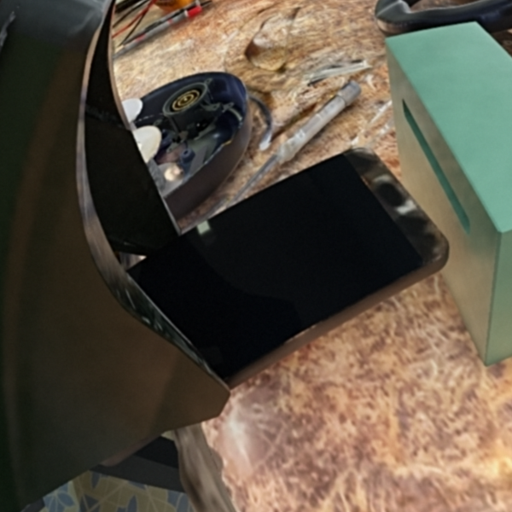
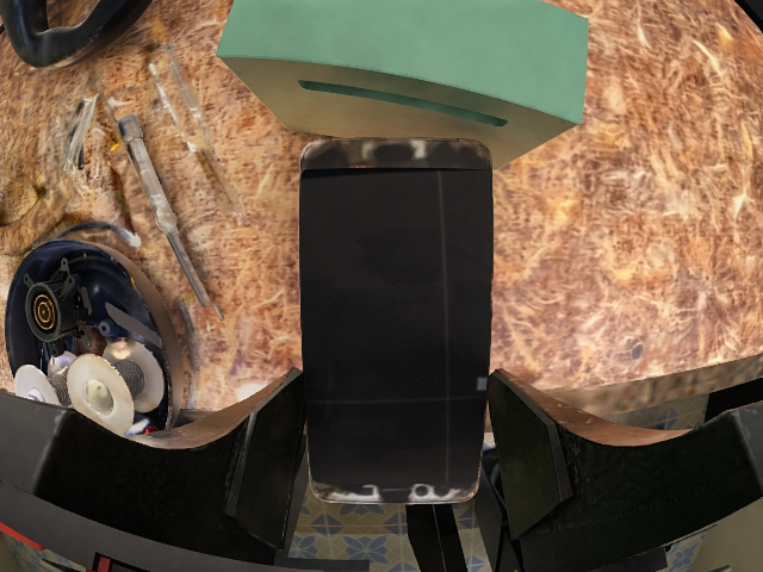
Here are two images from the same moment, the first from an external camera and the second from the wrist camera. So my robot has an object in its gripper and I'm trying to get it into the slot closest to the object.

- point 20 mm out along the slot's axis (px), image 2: (391, 154)
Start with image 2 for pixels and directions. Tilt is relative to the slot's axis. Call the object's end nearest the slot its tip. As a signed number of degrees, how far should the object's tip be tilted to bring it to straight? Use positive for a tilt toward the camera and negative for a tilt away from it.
+2.8°
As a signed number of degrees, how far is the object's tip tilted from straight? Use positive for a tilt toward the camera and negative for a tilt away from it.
-2.8°
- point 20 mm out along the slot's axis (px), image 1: (377, 174)
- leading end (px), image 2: (396, 139)
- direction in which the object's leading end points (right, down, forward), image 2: [0.00, -1.00, -0.09]
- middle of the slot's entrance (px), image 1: (431, 158)
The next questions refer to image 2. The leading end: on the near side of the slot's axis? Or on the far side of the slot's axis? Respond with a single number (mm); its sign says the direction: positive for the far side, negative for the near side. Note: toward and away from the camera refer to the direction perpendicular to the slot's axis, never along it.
15
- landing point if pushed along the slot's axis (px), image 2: (401, 113)
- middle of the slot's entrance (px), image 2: (402, 100)
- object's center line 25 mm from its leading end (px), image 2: (396, 204)
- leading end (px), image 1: (407, 194)
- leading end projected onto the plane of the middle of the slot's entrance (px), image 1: (433, 186)
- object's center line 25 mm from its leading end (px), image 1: (348, 222)
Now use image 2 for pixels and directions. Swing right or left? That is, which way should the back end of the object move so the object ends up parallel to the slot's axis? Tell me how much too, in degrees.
left, 11.3 degrees
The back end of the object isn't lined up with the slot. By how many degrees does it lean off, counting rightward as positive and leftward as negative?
+11.3°
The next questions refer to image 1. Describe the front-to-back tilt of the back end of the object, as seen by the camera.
Leaning toward the camera
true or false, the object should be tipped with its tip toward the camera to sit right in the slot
true
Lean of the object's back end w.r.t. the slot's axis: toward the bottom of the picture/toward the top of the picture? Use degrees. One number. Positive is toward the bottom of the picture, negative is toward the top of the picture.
6.3
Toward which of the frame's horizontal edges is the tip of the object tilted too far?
Toward the top edge
